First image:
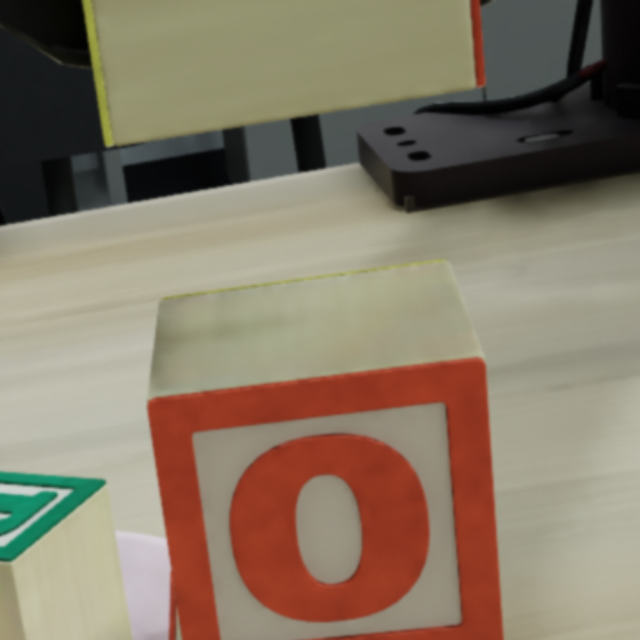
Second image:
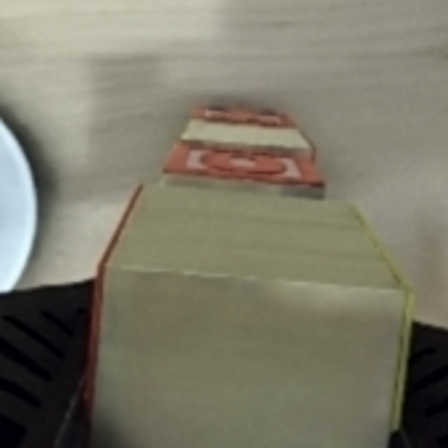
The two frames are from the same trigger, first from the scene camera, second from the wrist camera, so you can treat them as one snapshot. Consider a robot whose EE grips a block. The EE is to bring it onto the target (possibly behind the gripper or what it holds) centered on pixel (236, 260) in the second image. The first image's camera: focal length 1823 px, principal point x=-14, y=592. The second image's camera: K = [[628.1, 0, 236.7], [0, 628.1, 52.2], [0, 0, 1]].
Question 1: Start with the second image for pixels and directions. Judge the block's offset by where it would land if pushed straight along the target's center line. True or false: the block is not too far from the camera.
True
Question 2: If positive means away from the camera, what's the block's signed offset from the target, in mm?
-3 mm
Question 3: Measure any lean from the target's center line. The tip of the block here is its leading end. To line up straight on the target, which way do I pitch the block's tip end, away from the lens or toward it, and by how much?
Away from the lens, 3°
